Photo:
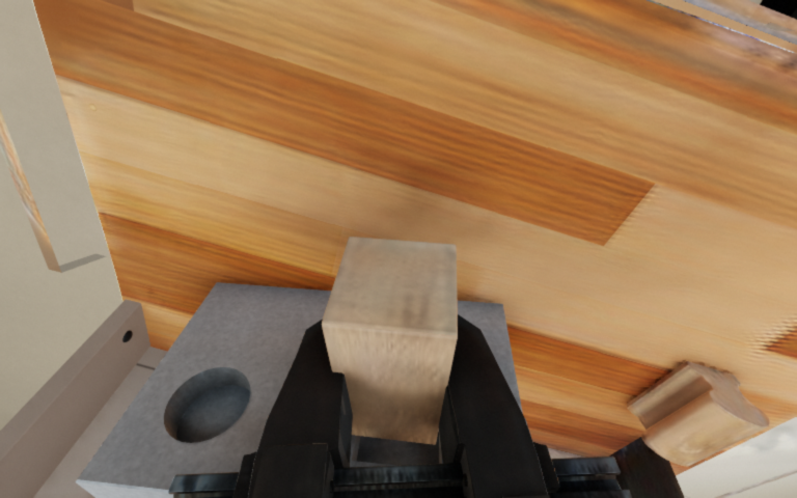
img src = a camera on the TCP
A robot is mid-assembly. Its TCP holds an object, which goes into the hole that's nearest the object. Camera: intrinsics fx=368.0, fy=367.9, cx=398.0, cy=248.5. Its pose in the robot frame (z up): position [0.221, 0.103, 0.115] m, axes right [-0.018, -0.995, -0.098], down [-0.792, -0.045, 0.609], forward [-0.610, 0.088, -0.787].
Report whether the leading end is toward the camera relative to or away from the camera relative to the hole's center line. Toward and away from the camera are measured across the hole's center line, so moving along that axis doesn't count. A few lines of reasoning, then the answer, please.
Leading end at (395, 396), hole at (400, 420)
Gap along the axis ≈ 12.5 mm
Pushed straight in, it lands at (395, 414)
Its miss has a component of 5.4 px away from the camera
Scale that way ≈ 2.63 px/mm
Offset = 5.4 / 2.63 = 2.1 mm
=> away

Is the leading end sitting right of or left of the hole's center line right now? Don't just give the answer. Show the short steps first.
Leading end at (395, 396), hole at (400, 420)
Gap along the axis ≈ 12.5 mm
Pushed straight in, it lands at (395, 414)
Its miss has a component of 4.9 px left
Scale that way ≈ 2.7 px/mm
Offset = 4.9 / 2.7 = 1.8 mm
=> left

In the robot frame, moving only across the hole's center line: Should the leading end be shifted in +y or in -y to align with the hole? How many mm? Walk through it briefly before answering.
Move right ≈ 1.8 mm, along [-0.03, -1.00, -0.08]
Move away from the camera ≈ -2.0 mm, along [0.00, 0.08, -1.00]
y: 1.8 × -1.0 + -2.0 × 0.08 = -2.0 mm
=> -y, 2.0 mm

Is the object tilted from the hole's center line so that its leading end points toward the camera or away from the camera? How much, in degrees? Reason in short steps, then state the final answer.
If it were straight, the object would be seen about 30° from end-on
It's seen about 25° from end-on
Its back end leans 30 - 25 = 5° toward the camera, so its leading end points away from the camera
=> away, 5 degrees

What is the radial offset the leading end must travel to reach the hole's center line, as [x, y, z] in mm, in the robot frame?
[-0.1, -2.0, 1.9]

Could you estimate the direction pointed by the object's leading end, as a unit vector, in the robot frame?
[-1.00, 0.03, -0.09]

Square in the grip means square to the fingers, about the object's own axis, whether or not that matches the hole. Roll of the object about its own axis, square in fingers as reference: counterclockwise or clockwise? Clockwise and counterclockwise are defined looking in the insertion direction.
clockwise

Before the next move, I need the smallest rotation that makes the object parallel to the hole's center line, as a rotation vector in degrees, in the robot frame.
[0, 5, 0]

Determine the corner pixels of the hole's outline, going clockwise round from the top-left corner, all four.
(366, 379), (441, 386), (441, 470), (351, 460)

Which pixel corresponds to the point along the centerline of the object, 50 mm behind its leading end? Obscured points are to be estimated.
(396, 307)

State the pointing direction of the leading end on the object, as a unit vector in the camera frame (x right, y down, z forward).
[-0.01, 0.73, 0.68]

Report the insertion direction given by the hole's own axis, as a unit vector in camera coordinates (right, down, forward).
[-0.01, 0.79, 0.61]

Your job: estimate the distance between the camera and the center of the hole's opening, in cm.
14.9 cm

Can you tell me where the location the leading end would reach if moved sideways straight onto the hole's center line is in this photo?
(400, 402)

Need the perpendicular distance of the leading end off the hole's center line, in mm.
2.7 mm
